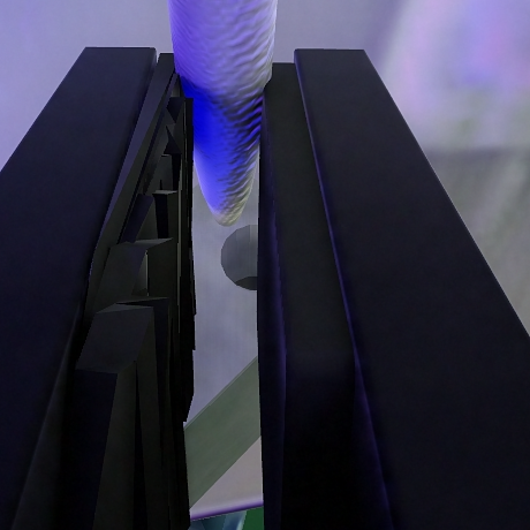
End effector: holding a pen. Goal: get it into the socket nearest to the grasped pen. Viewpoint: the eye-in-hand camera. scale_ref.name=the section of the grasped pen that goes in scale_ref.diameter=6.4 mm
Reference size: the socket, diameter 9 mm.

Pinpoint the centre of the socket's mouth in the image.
(257, 256)
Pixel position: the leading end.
(226, 215)
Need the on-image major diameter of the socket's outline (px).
74
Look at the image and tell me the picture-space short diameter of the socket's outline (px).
66
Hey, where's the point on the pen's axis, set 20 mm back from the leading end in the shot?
(226, 144)
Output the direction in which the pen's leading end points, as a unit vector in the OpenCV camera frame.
[-0.03, 0.39, 0.92]
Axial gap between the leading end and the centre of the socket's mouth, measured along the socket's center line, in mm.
3.8 mm
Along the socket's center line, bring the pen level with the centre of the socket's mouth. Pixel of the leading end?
(227, 229)
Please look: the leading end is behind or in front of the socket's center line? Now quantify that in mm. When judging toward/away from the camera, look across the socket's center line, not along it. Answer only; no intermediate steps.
3.7 mm behind
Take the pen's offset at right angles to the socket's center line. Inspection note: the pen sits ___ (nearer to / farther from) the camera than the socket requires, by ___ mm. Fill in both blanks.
Farther from, 3.7 mm
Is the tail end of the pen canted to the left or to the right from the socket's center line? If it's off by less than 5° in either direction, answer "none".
none
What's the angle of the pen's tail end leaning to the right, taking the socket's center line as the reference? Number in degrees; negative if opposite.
+1
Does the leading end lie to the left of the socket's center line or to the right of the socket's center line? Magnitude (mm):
3.7 mm left
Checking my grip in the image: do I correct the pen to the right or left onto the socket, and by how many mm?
Right, 3.7 mm
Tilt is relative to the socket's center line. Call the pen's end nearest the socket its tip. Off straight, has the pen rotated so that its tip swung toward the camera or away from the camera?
Away from the camera
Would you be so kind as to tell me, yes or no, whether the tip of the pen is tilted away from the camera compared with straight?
Yes
